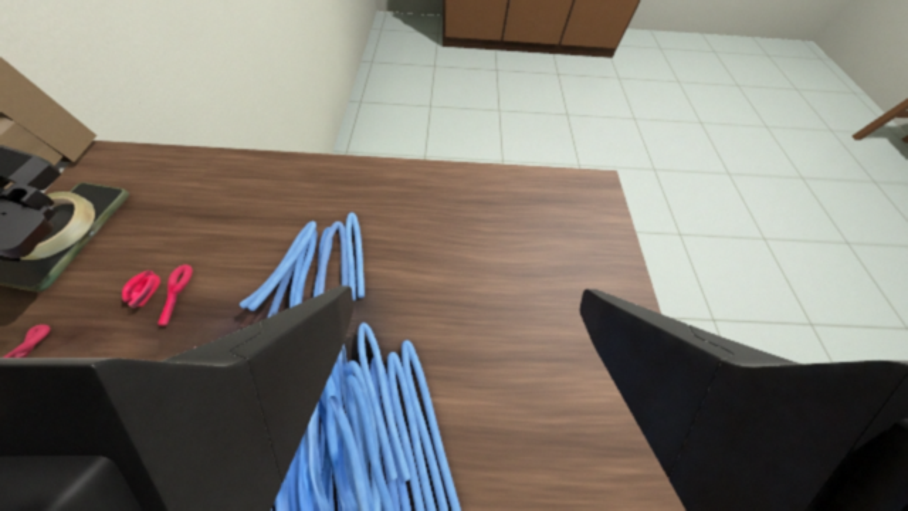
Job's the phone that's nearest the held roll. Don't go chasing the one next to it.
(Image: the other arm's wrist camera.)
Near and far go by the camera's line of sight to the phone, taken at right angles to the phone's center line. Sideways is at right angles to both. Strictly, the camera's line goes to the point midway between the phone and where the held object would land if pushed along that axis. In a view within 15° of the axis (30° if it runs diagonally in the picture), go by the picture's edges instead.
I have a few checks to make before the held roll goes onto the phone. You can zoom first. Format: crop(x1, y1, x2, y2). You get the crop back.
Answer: crop(0, 140, 210, 350)
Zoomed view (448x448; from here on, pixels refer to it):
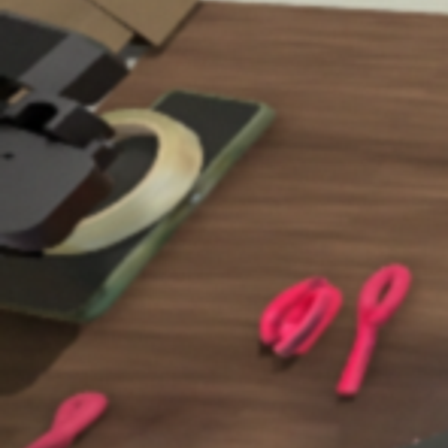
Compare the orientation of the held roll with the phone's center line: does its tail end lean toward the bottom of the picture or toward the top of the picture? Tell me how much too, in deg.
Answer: 1° down
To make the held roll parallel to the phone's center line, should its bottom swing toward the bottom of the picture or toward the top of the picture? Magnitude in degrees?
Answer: 1° down
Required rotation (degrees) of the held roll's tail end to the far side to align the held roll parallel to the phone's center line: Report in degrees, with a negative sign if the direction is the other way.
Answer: -1
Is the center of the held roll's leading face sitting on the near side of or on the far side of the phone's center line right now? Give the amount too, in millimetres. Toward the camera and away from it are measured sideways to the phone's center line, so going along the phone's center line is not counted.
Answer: Hard to tell from this view: probably between 3.0 mm to the far side and 14.0 mm to the far side. I'd look again from closer, or from another side.
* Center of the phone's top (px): [124, 191]
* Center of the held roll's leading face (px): [114, 184]
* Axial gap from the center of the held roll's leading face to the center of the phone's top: 3.0 mm
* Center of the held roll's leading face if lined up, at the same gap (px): [119, 188]
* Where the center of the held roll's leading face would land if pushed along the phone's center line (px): [119, 186]
